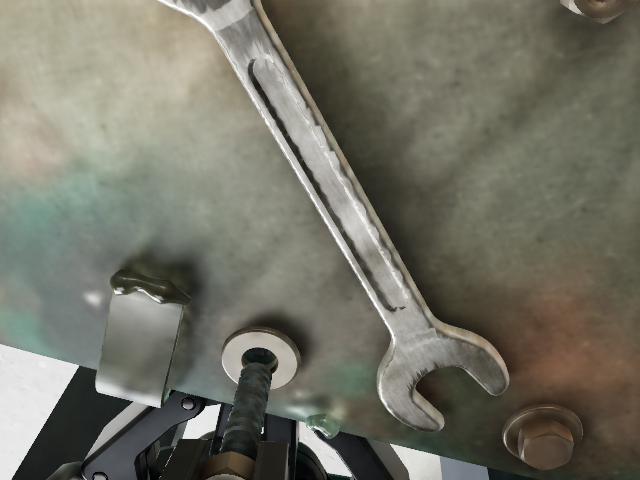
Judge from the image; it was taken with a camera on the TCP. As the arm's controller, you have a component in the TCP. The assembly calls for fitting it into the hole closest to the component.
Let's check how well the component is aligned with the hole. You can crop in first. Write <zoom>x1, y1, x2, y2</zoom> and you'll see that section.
<zoom>180, 320, 340, 480</zoom>
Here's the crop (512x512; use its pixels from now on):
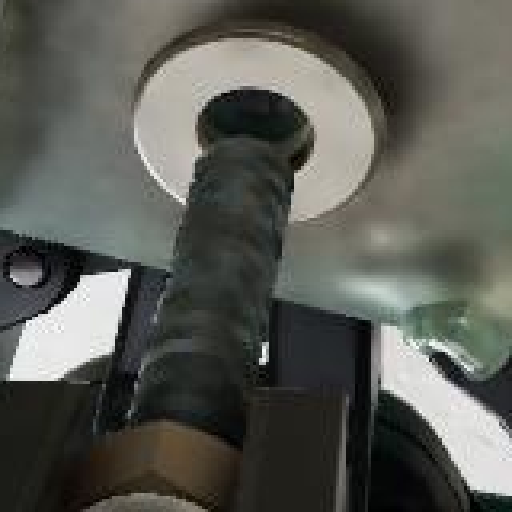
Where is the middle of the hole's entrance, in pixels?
(255, 134)
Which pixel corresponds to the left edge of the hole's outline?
(196, 121)
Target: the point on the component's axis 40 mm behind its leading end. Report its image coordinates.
(169, 502)
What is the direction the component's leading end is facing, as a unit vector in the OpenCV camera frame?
[0.05, -0.40, 0.91]
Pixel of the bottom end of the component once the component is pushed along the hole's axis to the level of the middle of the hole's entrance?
(257, 119)
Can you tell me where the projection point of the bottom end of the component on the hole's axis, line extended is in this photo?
(243, 188)
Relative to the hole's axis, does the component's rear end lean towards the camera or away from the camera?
towards
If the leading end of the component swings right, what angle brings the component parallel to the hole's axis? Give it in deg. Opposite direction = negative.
0.1
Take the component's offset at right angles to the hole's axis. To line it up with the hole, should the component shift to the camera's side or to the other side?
the other side
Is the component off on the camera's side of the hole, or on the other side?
the camera's side
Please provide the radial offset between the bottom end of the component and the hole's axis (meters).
0.0018 m
